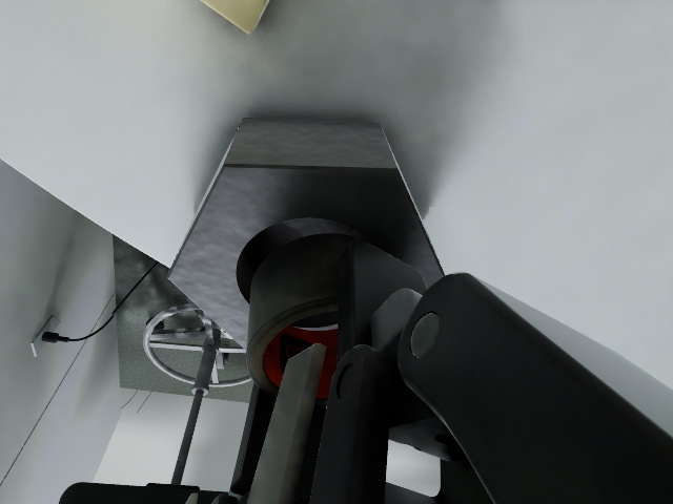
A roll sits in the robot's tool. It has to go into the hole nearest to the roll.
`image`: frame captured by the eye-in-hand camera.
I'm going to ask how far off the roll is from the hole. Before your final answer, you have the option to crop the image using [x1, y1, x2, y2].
[130, 90, 420, 380]
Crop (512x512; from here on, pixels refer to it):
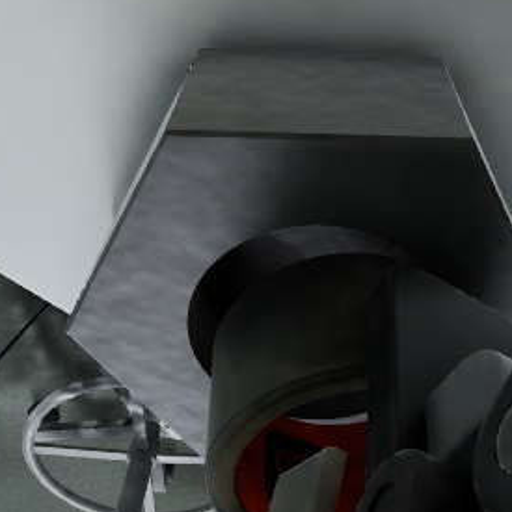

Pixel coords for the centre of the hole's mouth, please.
[318, 334]

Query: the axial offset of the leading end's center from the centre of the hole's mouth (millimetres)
2.8 mm

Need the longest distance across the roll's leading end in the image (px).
256 px

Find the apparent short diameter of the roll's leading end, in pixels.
185 px

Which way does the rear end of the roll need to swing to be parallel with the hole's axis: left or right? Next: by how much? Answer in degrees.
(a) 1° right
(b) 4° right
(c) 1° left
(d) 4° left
d

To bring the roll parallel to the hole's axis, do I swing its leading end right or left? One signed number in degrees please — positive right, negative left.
4

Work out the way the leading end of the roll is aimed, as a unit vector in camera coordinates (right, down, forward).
[-0.13, -0.61, 0.78]

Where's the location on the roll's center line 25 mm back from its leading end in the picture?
[360, 470]

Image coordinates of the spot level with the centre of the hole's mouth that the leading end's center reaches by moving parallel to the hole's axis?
[342, 344]

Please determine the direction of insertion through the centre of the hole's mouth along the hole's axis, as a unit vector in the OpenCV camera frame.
[-0.05, -0.62, 0.79]

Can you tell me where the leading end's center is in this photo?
[343, 355]

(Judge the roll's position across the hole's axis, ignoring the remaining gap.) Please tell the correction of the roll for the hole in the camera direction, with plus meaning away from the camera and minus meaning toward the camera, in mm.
-2.8 mm

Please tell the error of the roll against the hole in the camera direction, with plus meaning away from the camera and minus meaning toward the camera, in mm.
+2.8 mm
